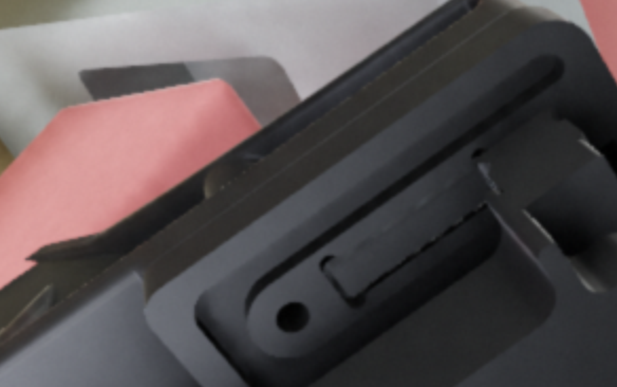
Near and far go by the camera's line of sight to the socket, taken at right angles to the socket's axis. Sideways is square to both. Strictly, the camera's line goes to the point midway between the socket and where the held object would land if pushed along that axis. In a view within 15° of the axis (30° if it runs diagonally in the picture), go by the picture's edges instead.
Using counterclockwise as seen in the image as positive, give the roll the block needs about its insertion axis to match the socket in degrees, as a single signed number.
-8.2
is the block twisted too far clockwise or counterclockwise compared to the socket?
counterclockwise
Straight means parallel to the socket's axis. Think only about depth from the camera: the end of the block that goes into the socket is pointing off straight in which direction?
Toward the camera
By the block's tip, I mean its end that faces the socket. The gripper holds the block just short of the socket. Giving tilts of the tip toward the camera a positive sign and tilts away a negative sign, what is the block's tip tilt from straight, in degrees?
+2.5°
